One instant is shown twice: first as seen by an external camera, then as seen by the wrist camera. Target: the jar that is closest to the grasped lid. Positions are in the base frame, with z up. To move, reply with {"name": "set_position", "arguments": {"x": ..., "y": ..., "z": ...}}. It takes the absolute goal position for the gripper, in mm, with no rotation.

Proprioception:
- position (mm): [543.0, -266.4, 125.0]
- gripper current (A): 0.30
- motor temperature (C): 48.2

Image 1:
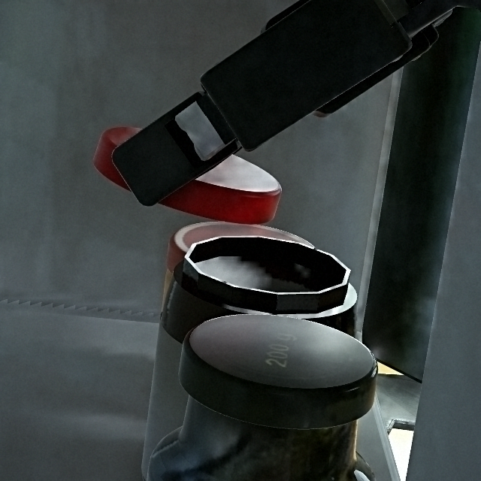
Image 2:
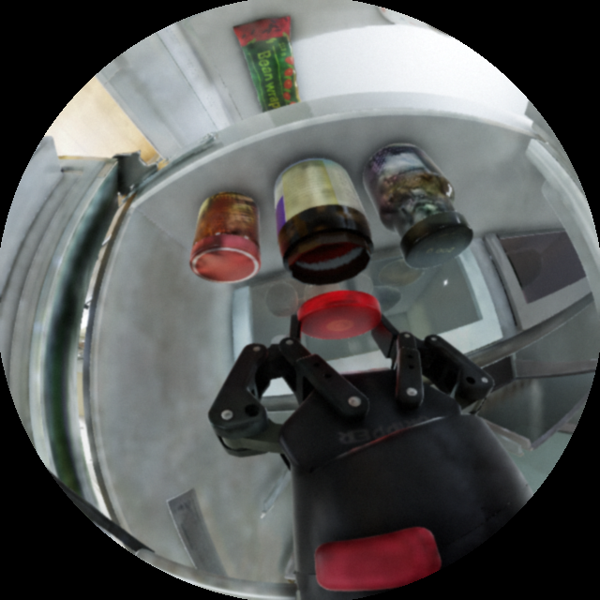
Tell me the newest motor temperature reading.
48.2 C
